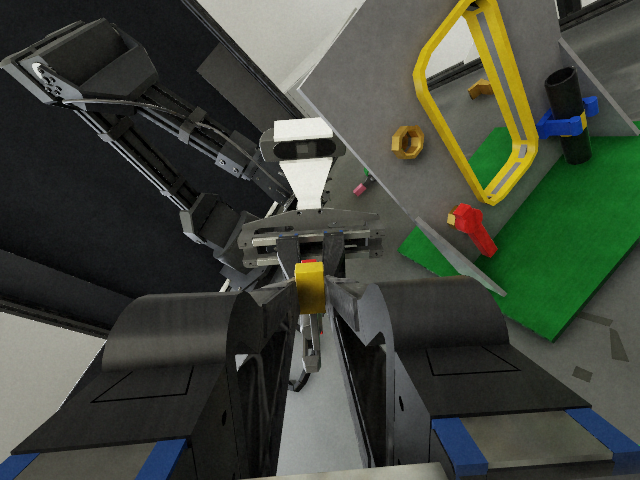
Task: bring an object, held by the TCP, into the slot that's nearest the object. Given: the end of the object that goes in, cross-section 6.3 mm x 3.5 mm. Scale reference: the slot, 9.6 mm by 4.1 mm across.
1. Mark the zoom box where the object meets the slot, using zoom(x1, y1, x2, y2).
zoom(290, 270, 390, 370)
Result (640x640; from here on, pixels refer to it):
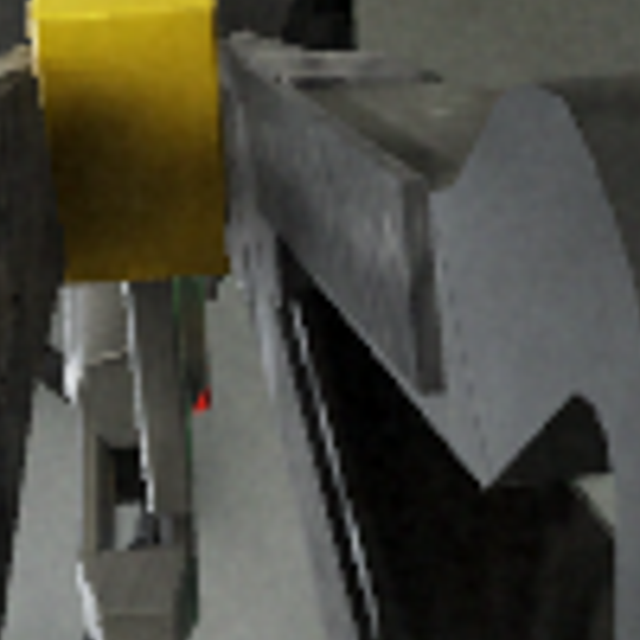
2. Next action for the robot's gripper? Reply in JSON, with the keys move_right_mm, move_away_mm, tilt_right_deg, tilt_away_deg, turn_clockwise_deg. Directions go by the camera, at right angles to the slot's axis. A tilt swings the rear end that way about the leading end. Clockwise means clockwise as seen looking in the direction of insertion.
{"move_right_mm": -2.9, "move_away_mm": 2.1, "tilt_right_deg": -1, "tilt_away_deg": -3, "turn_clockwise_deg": 0}
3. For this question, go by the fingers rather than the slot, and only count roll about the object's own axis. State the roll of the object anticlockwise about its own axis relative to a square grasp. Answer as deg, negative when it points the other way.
-1
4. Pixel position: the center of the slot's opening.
(133, 487)
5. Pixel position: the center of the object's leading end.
(172, 498)
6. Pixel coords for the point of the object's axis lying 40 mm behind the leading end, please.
(132, 79)
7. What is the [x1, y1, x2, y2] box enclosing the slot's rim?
[104, 432, 163, 545]
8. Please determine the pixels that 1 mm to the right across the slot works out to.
12.6
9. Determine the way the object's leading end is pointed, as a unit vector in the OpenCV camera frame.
[0.06, 0.90, 0.43]
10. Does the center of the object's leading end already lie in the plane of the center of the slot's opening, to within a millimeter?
yes
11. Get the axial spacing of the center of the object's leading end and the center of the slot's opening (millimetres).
0.6 mm
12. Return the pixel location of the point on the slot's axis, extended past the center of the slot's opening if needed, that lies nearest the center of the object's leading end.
(133, 481)
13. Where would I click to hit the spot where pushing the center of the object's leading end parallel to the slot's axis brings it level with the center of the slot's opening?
(173, 503)
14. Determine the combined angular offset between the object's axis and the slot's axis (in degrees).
3°
